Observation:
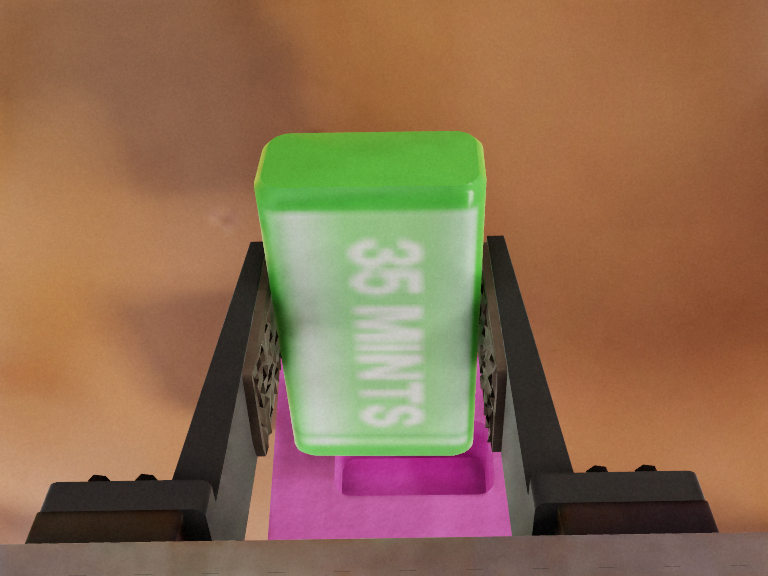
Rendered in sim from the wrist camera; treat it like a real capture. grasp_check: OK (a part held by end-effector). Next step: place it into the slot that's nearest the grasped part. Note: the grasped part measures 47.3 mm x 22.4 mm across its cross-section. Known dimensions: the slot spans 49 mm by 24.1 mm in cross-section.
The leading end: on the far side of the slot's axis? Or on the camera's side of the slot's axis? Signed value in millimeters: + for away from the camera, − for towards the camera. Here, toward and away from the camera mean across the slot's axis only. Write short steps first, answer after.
Leading end at (384, 424), slot at (413, 457)
Gap along the axis ≈ 36.5 mm
Pushed straight in, it lands at (387, 473)
Its miss has a component of 15.3 px towards the camera
Scale that way ≈ 3.08 px/mm
Offset = 15.3 / 3.08 = 5.0 mm
Final answer: -5.0

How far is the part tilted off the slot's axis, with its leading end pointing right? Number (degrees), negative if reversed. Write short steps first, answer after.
Leading end at (384, 424)
50 mm back along its center line: (377, 285)
If it were straight, that would be at (377, 332)
The difference has a component of 0.1 px right
At about 4.38 px/mm, that's 0.1 / 4.38 = 0.0 mm
Its tail end leans asin(0.0 / 50) = 0° that way
Final answer: 0

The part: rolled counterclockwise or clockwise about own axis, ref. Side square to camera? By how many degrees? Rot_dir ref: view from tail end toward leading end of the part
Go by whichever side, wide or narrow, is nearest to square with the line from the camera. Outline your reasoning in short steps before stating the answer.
Across its leading end, its midline runs from (297, 424) to (471, 424)
Square to the camera, that would run from (297, 429) to (471, 420)
So it's rolled about 4° clockwise
Final answer: 4° clockwise

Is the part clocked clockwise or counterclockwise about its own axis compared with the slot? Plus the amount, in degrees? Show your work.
Across its leading end, its midline runs from (297, 424) to (471, 424)
Matched to the slot, that would run from (297, 426) to (471, 423)
So it's rolled about 1° clockwise
Final answer: 1° clockwise

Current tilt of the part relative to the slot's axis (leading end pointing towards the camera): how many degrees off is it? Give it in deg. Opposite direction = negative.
16

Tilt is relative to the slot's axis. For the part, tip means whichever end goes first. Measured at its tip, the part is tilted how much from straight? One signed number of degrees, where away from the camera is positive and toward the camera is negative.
-16°

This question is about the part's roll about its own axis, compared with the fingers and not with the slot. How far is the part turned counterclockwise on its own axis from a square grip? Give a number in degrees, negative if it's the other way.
-2
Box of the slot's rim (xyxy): [333, 420, 495, 496]
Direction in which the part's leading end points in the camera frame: [0.03, 0.76, 0.65]
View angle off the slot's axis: 22°
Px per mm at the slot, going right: 3.2
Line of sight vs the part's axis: 40°
